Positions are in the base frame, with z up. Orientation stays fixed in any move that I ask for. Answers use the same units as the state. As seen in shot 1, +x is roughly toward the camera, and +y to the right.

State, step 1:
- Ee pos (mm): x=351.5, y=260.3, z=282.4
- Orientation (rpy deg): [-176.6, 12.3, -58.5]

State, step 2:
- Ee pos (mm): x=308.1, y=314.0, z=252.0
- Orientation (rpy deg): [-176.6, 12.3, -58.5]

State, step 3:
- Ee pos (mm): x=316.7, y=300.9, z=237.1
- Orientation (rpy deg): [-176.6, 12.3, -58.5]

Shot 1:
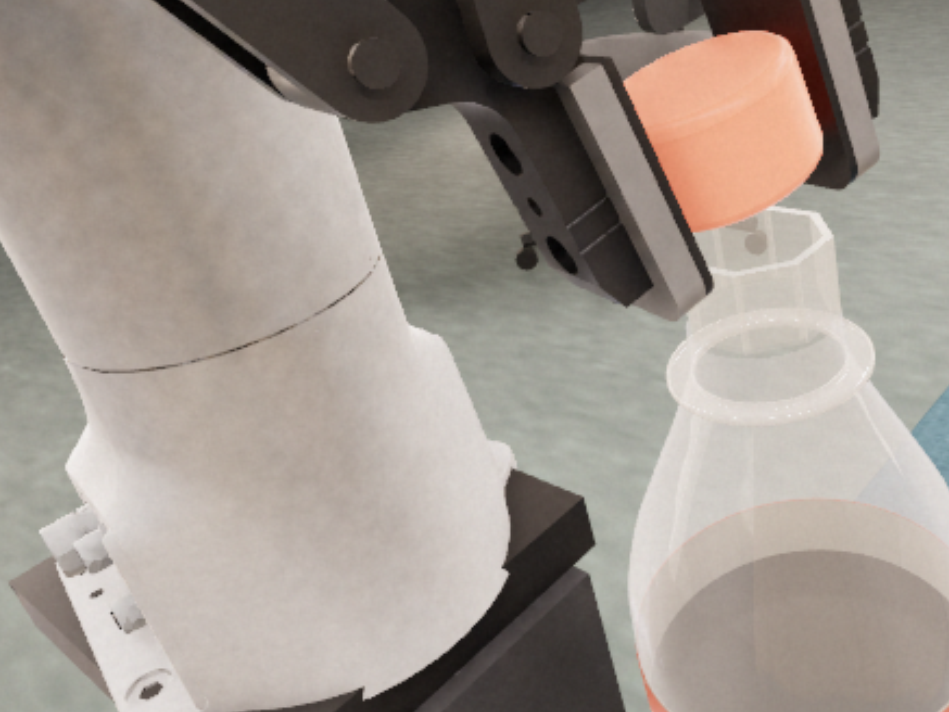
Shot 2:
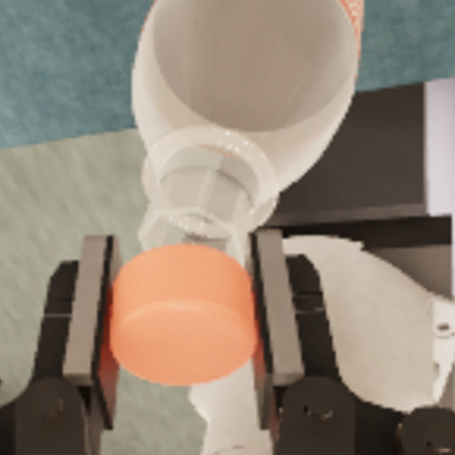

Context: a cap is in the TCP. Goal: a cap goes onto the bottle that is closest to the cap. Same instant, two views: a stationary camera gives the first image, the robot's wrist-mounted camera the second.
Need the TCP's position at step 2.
x=308.1, y=314.0, z=252.0
